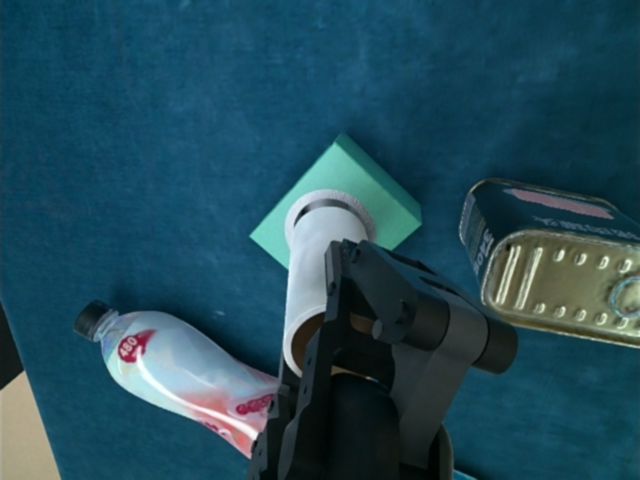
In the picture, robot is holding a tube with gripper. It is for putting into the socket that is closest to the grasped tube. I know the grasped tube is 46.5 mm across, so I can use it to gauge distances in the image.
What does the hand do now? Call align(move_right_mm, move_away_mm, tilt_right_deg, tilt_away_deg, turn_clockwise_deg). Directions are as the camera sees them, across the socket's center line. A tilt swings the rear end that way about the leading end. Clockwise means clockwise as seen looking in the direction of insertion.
align(-1.5, 3.2, -12, 1, 0)
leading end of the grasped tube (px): (329, 241)
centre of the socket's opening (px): (329, 233)
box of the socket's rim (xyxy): [293, 198, 366, 266]
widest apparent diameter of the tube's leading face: 75 px
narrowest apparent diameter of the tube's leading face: 66 px
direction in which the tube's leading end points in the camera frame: [-0.02, -0.45, 0.89]
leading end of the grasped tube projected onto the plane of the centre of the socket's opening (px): (333, 230)
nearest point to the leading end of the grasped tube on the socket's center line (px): (325, 244)
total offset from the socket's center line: 4 mm
